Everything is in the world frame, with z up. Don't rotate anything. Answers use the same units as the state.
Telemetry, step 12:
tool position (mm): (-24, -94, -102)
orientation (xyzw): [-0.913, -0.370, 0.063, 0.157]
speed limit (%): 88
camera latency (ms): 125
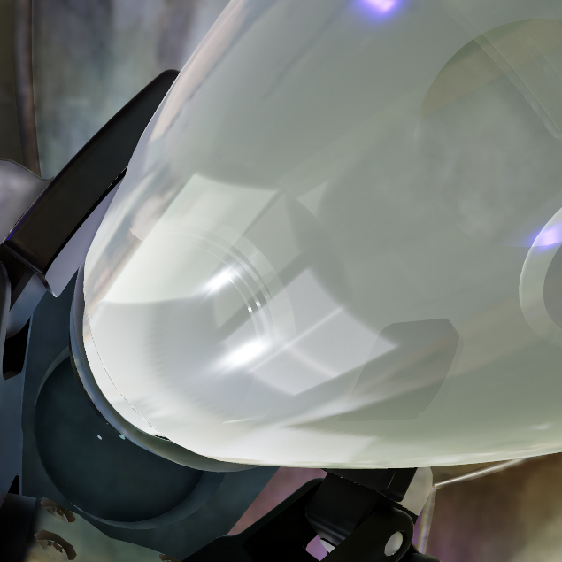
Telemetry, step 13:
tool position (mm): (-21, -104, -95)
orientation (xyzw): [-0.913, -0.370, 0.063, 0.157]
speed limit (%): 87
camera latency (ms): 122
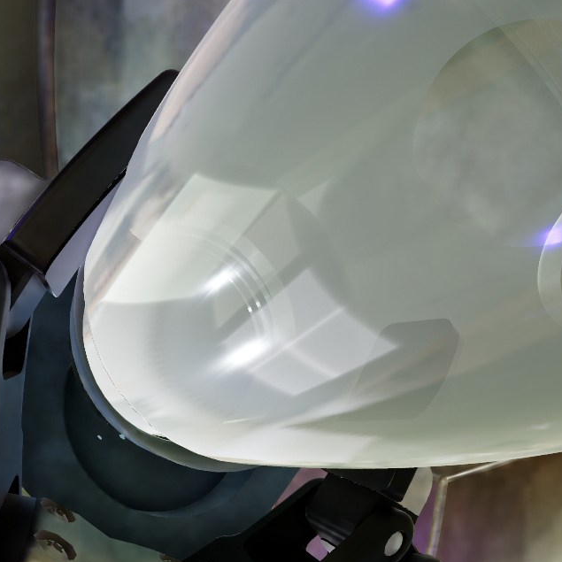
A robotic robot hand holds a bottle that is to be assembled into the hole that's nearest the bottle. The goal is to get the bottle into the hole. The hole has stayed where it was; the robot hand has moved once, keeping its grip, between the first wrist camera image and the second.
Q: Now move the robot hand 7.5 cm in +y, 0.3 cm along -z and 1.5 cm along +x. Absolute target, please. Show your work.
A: Now at (-21, -104, -95)
Move by (15, 75, -3)
x: -21 + 15 = -6
y: -104 + 75 = -29
z: -95 - 3 = -98
So: (-6, -29, -98)
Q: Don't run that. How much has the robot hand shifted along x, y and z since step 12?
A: (3, -10, 7)
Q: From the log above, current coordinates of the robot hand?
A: (-21, -104, -95)
